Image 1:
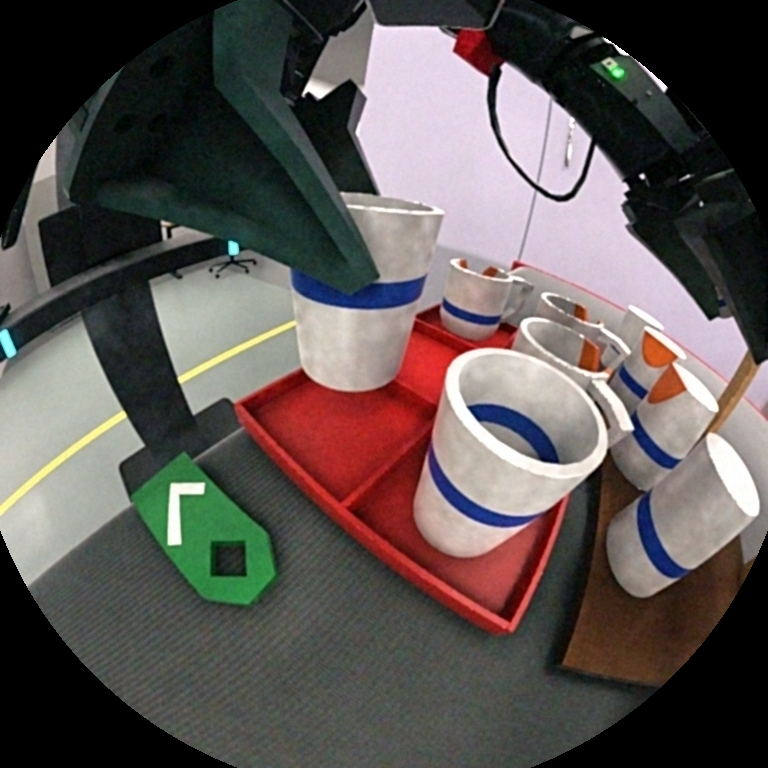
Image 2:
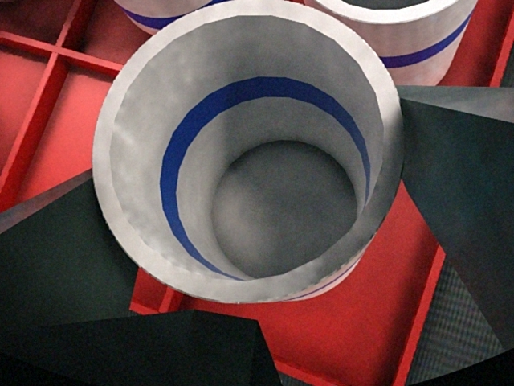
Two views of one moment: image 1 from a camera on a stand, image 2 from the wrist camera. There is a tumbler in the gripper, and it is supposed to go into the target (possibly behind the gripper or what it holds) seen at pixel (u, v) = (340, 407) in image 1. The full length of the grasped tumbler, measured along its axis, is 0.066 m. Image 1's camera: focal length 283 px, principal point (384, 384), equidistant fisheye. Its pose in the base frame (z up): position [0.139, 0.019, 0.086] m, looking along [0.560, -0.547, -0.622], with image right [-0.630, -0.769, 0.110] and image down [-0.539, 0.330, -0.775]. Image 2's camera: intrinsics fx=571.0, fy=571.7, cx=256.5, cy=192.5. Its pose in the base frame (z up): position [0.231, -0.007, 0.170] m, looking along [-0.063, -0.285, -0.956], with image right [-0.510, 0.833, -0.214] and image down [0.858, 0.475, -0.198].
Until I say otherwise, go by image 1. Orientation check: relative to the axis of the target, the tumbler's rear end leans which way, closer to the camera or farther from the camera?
closer
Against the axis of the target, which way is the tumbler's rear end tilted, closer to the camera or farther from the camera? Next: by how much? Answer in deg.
3° closer
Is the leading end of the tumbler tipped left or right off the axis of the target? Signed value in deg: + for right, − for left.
-1
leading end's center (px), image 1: (351, 356)
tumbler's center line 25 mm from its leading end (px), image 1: (355, 305)
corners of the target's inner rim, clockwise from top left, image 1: (240, 403), (343, 350), (442, 408), (340, 503)
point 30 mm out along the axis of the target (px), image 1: (342, 357)
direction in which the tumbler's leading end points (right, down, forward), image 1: [-0.13, 0.74, 0.66]
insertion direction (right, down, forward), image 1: [-0.11, 0.78, 0.62]
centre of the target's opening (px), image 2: (309, 244)
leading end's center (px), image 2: (288, 218)
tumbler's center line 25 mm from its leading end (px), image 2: (275, 198)
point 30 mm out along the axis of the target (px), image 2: (295, 231)
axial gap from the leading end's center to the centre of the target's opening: 30.2 mm
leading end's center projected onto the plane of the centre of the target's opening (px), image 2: (303, 233)
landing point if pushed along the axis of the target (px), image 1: (348, 406)
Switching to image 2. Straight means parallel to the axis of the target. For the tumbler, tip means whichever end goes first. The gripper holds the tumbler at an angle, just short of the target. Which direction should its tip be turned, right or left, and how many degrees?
Right, 3 degrees
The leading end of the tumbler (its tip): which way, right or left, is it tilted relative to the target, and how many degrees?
Left, 3°
